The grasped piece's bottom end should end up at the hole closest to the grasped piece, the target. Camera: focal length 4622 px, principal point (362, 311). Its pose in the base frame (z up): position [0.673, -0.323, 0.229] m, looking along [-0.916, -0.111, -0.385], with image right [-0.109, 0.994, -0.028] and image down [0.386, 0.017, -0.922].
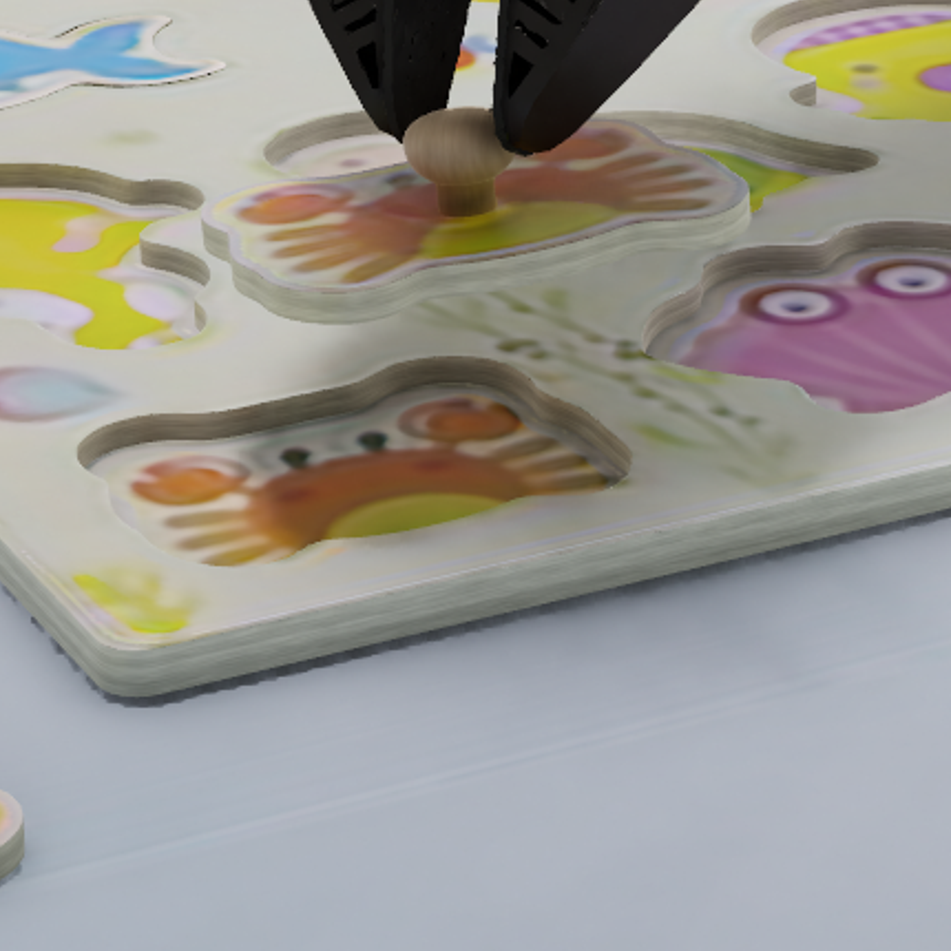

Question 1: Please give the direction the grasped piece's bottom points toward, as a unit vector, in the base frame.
[0.04, 0.08, -1.00]
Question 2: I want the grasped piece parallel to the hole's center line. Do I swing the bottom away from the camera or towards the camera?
Away
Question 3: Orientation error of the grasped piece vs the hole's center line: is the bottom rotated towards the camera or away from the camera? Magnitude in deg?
Towards, 3°
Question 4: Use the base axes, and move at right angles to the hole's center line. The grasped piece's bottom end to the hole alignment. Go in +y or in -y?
-y
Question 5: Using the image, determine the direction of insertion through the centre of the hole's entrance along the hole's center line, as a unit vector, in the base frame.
[0.00, 0.00, -1.00]
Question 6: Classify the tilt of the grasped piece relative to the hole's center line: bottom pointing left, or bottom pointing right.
Right
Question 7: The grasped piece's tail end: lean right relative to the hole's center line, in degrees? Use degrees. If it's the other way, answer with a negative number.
-4
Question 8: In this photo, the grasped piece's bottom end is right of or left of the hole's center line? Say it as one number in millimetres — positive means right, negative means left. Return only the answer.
+14.7
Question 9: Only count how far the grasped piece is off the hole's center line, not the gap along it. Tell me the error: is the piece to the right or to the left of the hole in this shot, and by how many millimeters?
To the right, 14.7 millimeters
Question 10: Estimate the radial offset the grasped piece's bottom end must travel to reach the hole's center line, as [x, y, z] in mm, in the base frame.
[6.5, -14.1, 0.0]
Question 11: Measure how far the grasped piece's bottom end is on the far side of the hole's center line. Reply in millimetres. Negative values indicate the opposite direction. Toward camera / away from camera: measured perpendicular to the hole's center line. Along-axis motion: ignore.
+4.9
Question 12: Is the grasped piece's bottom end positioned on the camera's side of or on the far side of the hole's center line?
Far side
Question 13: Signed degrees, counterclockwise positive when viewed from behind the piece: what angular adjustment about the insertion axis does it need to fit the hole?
+3
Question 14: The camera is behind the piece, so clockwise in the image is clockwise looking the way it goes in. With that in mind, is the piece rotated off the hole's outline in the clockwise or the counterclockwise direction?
It's rotated off in the clockwise direction.
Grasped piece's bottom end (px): (470, 231)
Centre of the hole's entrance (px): (350, 455)
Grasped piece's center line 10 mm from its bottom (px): (463, 149)
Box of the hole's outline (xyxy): [81, 358, 628, 565]
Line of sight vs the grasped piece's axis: 71°
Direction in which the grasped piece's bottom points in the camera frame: [0.10, 0.94, 0.33]
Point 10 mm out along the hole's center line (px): (347, 376)
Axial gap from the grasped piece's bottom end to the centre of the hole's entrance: 25.7 mm
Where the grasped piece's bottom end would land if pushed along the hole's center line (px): (475, 434)
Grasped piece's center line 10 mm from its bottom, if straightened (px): (469, 150)
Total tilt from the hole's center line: 5°
